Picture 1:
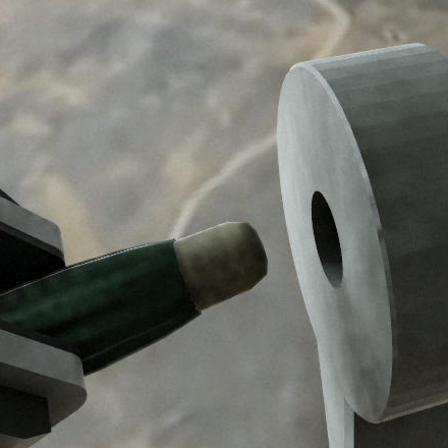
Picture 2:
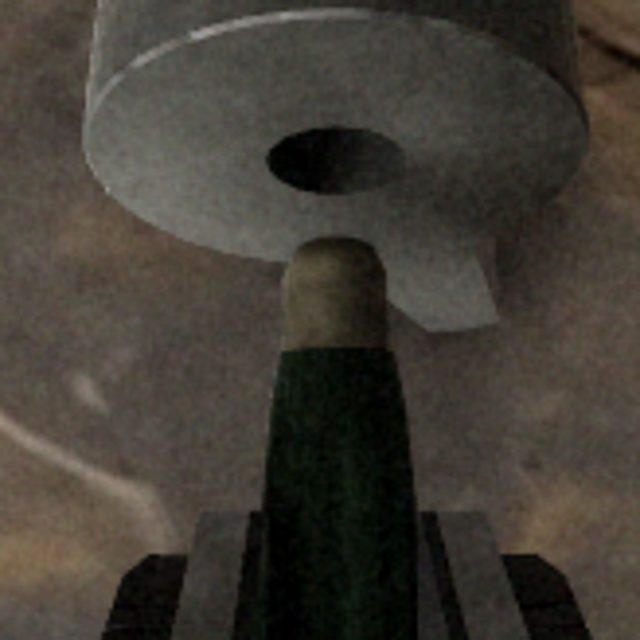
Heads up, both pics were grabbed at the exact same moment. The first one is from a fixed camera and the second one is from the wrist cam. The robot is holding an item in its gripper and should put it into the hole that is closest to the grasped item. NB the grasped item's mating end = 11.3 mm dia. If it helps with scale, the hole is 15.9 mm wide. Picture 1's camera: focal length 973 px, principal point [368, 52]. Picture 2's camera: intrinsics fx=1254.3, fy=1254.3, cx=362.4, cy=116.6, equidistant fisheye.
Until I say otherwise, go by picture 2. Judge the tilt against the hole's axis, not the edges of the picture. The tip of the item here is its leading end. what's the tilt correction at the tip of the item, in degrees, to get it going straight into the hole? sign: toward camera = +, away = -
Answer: -14.8°
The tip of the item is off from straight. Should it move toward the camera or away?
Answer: away
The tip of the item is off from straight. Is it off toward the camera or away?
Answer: toward
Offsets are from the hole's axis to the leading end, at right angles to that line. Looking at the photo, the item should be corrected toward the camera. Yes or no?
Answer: No
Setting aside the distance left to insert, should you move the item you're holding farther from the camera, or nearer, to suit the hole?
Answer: Farther
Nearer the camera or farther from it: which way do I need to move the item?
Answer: Farther from it.
